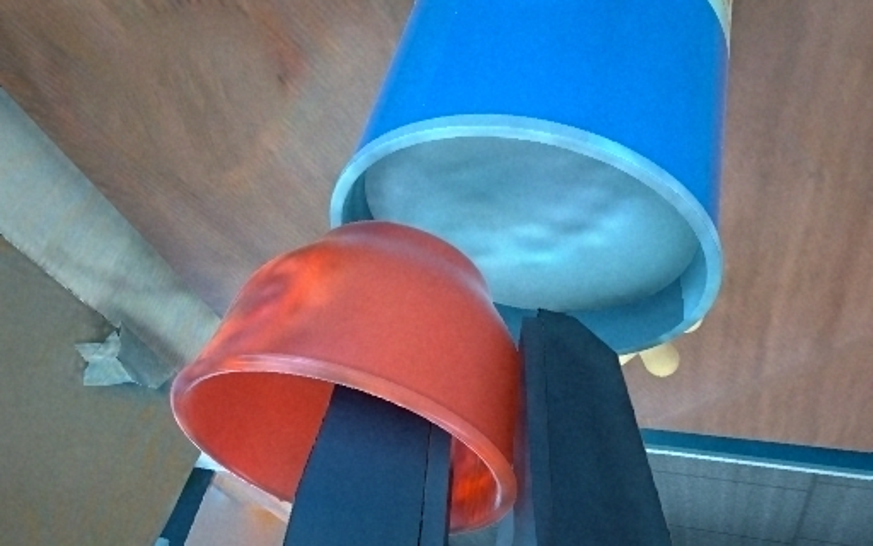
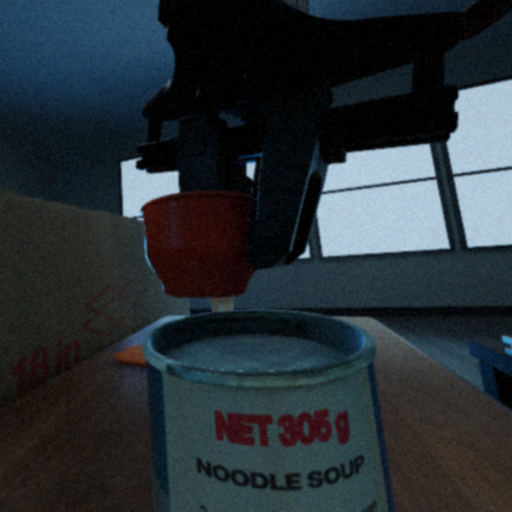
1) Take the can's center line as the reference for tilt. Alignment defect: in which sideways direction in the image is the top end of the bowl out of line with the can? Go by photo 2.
Right

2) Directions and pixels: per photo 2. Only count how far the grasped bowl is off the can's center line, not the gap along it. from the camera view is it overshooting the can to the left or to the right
to the left

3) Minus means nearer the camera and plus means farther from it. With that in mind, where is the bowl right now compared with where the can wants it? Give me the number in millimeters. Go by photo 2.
+11.4 mm

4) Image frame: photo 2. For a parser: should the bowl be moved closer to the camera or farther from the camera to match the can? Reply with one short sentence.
It should be moved closer to the camera.

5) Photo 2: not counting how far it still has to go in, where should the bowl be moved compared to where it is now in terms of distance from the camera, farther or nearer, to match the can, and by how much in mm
nearer, 11.4 mm

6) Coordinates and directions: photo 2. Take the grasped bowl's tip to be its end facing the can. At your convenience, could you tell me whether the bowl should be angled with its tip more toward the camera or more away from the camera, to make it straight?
Away
